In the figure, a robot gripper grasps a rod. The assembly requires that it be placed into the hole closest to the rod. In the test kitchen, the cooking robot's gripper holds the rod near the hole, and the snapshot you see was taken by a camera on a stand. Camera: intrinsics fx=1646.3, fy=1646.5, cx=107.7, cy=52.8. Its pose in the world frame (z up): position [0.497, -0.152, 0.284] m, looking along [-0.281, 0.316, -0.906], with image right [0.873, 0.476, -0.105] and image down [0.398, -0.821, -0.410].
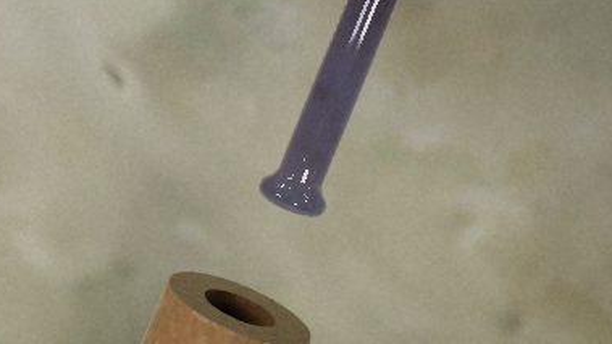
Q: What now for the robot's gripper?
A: Move the rod 0.8 mm left and 4.5 mm toward the camera. Then guide it straight in.
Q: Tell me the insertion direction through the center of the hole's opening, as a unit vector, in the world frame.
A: [0.00, -0.86, -0.51]
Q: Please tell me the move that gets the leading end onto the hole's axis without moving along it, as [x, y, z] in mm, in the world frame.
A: [-0.1, -2.3, 3.9]
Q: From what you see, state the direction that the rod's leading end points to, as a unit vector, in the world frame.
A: [0.01, -0.87, -0.50]
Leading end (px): (288, 206)
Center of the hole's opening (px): (239, 307)
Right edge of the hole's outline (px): (275, 323)
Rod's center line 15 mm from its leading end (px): (326, 111)
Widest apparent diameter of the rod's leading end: 71 px
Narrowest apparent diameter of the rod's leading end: 16 px
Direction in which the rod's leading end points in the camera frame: [-0.35, 0.92, 0.17]
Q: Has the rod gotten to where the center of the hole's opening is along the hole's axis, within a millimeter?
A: No
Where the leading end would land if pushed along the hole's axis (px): (248, 301)
